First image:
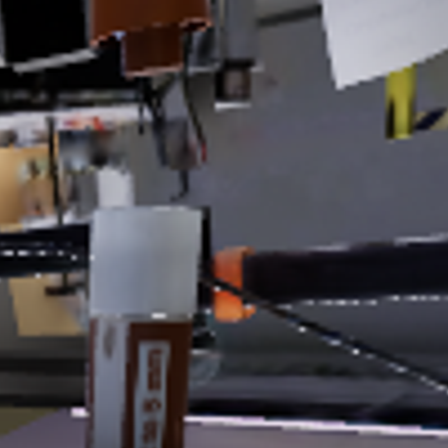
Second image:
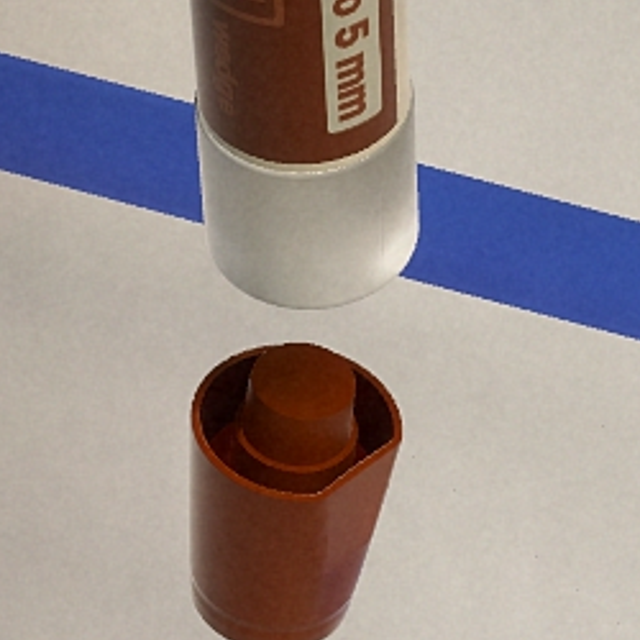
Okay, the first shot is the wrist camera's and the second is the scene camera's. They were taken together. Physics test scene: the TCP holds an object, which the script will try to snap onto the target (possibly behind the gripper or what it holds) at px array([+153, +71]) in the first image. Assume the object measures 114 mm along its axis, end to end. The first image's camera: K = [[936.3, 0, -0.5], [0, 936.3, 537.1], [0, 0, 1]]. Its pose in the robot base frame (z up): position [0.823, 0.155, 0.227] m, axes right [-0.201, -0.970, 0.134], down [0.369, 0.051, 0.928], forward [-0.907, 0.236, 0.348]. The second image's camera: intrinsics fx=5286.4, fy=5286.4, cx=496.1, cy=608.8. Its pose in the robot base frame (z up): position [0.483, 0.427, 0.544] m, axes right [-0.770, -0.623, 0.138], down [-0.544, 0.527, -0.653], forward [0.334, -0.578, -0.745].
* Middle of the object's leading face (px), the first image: (147, 209)
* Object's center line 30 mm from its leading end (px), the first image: (137, 392)
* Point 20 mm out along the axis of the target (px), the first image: (163, 206)
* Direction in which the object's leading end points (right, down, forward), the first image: [0.01, -0.95, -0.30]
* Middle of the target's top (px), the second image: (303, 380)
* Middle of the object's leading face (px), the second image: (312, 232)
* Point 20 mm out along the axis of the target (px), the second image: (329, 216)
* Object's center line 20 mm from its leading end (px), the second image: (302, 64)
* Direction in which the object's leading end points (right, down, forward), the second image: [0.01, 0.62, 0.78]
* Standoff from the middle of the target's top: 20.1 mm
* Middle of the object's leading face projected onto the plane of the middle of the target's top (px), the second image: (286, 396)
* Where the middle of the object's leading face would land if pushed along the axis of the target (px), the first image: (137, 74)
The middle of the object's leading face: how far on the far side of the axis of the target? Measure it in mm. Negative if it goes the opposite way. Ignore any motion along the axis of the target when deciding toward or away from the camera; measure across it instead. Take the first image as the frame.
0.4
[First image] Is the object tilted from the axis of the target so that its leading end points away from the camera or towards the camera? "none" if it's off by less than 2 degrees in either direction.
Away
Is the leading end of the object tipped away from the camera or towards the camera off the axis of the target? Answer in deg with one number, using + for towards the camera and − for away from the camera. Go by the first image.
-4
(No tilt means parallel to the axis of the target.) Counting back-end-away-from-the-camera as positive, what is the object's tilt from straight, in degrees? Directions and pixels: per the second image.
-4 degrees
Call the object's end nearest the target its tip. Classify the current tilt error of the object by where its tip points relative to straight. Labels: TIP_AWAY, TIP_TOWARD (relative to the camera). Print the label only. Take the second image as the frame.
TIP_AWAY
